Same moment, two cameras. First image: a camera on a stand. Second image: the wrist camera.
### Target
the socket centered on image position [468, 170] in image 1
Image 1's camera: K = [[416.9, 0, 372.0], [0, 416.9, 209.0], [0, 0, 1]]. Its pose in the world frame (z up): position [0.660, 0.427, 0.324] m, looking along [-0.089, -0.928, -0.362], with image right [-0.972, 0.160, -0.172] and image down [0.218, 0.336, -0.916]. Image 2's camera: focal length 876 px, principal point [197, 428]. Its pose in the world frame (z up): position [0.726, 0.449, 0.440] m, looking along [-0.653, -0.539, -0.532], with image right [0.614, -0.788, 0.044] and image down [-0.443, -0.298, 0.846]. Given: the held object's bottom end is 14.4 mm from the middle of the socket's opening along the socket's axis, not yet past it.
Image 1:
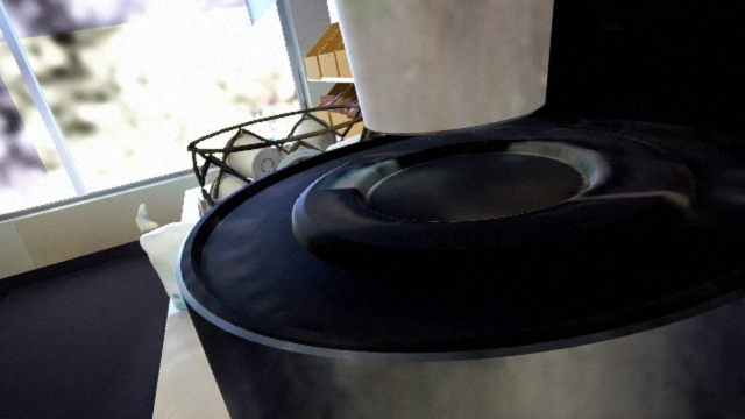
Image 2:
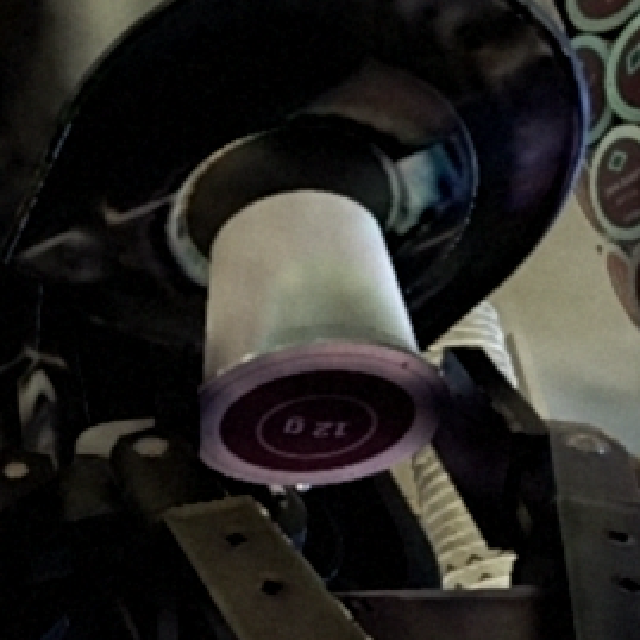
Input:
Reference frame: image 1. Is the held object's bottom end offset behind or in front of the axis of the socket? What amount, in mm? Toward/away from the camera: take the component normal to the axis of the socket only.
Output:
5.2 mm in front
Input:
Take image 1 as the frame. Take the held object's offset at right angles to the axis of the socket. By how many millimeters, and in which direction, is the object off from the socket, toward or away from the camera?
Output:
5.2 mm toward the camera
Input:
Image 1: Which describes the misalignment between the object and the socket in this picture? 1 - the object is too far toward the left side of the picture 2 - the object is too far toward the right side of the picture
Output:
1
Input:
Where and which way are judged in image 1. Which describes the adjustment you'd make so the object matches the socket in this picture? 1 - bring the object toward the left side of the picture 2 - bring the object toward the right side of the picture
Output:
2
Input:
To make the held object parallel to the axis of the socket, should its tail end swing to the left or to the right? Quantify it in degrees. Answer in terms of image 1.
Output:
1° left
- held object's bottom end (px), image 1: [451, 114]
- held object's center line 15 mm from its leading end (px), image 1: [444, 39]
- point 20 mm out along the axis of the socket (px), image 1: [460, 82]
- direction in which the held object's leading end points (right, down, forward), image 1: [0.16, 0.92, 0.36]
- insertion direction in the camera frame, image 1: [0.17, 0.92, 0.36]
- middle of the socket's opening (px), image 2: [289, 224]
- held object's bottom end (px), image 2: [295, 252]
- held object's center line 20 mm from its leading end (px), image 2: [304, 325]
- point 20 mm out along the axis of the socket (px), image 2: [298, 289]
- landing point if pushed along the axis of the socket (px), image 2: [288, 205]
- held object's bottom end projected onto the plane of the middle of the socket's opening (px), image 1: [457, 178]
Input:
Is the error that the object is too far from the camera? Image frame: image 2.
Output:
No
